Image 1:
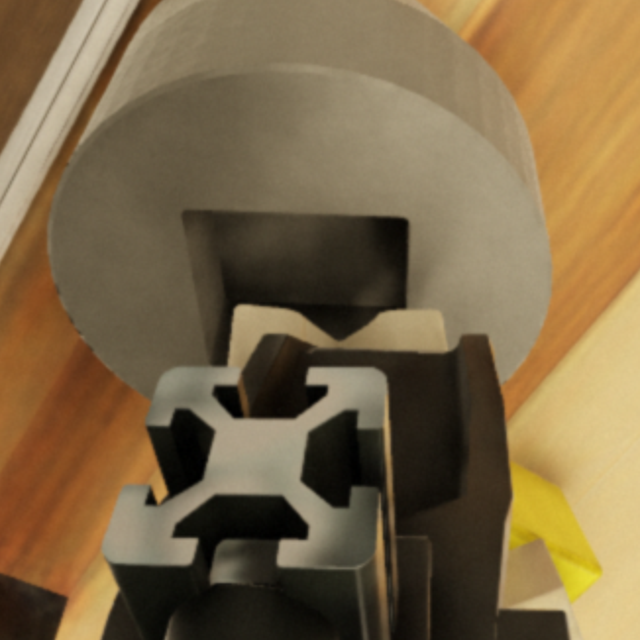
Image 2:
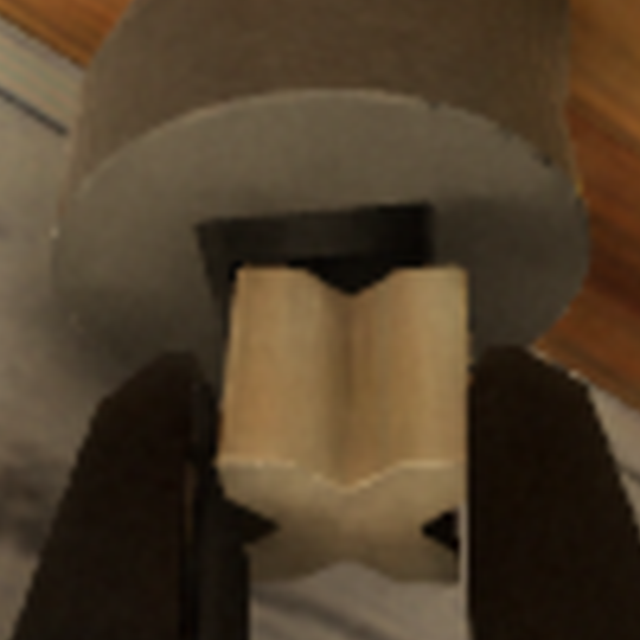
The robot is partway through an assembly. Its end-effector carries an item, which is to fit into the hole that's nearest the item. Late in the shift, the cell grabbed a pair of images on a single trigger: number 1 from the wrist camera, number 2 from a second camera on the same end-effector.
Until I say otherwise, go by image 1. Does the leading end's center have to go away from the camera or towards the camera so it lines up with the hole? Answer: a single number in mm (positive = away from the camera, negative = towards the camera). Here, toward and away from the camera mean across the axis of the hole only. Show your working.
Image 1: leading end at [336, 380], hole at [302, 299]
Image 2: leading end at [350, 334], hole at [322, 281]
Let g be the gap along the axis, d the offset away from image 1's camera, and s the offset to the right in image 1
s ≈ 5.7 mm
In image 1 it looks 9.6 mm out along the axis: 0.67 g + 0.74 d - 0.03 s = 9.6
In image 2 it looks 2.9 mm across the axis (right is positive): 1.0 d + 0.05 s = 2.9
Solving: g = 11.7 mm, d = 2.6 mm
Answer: -2.6
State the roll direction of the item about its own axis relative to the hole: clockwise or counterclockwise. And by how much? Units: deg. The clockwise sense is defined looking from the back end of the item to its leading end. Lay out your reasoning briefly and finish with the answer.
Across its leading end, its midline runs from [237, 378] to [432, 382]
Matched to the hole, that would run from [238, 383] to [433, 377]
So it's rolled about 3° clockwise
Answer: clockwise, 3°
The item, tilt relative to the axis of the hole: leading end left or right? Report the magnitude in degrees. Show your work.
Leading end at [336, 380]
10 mm back along its center line: [338, 439]
If it were straight, that would be at [330, 442]
The difference has a component of 6.7 px right
At about 8.43 px/mm, that's 6.7 / 8.43 = 0.8 mm
Its back end leans asin(0.8 / 10) = 5° that way, so its leading end points left
Answer: left, 5°
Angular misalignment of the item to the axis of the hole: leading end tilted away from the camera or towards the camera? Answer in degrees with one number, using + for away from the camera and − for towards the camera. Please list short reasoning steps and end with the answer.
Leading end at [336, 380]
10 mm back along its center line: [338, 439]
If it were straight, that would be at [330, 442]
The difference has a component of 3.6 px towards the camera
At about 5.27 px/mm, that's 3.6 / 5.27 = 0.7 mm
Its back end leans asin(0.7 / 10) = 4° that way, so its leading end points away from the camera
Answer: +4
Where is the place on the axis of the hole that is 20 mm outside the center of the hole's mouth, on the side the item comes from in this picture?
[285, 413]
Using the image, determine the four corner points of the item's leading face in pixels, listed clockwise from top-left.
[234, 302], [445, 308], [422, 445], [240, 444]
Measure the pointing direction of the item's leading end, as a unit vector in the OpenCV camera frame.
[-0.06, -0.67, 0.74]
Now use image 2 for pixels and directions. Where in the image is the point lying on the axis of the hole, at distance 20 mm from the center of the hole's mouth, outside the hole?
[328, 424]
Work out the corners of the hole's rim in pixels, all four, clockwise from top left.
[191, 219], [434, 201], [436, 335], [226, 350]
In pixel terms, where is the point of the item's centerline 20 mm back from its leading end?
[347, 489]
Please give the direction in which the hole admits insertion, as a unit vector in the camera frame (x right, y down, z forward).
[-0.03, -0.77, 0.64]
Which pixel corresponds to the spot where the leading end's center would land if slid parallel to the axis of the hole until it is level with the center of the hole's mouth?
[346, 254]
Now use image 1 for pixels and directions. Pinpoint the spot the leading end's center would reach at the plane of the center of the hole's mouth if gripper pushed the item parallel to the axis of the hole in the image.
[342, 318]
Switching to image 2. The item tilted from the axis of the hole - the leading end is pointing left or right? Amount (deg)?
right, 4°
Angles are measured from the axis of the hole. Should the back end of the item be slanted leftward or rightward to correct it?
It should be slanted rightward.
